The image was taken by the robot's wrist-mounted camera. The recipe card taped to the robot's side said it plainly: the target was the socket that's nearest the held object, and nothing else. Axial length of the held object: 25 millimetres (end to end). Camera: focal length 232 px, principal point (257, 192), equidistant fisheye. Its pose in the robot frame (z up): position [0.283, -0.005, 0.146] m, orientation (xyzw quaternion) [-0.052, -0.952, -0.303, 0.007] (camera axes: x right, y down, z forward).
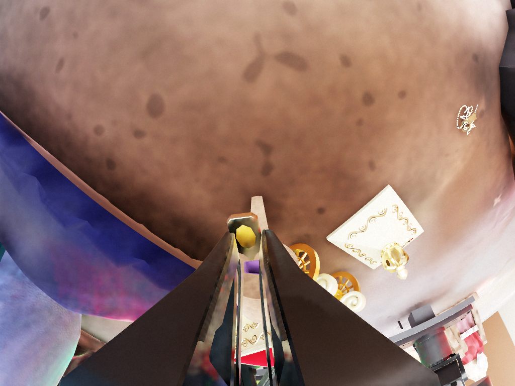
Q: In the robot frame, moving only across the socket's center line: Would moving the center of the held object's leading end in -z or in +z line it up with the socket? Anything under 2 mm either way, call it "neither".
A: -z
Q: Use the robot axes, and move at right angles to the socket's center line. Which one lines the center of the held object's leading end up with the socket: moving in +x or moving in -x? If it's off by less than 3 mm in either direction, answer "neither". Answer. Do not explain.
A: neither
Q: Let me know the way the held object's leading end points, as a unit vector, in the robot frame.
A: [-0.06, 1.00, 0.07]
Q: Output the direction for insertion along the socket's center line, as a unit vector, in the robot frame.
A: [-0.04, 1.00, 0.00]
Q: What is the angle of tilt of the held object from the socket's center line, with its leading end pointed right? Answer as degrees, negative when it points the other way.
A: 1
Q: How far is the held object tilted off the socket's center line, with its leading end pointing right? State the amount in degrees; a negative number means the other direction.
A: 1
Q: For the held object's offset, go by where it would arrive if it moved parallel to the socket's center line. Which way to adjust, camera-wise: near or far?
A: Far.
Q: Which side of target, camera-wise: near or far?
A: Near.
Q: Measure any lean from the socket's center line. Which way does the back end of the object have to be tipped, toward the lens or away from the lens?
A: Toward the lens
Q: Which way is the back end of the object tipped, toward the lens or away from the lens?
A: Away from the lens
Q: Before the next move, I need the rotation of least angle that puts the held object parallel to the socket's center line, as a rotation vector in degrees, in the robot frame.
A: [-4, 0, -1]
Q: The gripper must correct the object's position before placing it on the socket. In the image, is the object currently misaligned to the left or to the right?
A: To the left
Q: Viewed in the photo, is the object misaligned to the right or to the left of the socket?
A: Left
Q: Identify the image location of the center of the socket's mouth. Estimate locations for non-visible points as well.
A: (261, 266)
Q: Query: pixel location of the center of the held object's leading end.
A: (252, 259)
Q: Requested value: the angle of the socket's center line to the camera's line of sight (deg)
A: 37
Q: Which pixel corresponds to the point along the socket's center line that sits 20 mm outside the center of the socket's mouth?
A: (256, 243)
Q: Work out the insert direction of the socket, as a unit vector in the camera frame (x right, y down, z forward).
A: [0.13, 0.81, 0.58]
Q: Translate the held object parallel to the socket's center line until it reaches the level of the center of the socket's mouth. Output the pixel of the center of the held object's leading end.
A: (259, 286)
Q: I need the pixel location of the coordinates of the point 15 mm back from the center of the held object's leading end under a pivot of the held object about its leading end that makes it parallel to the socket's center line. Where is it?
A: (247, 236)
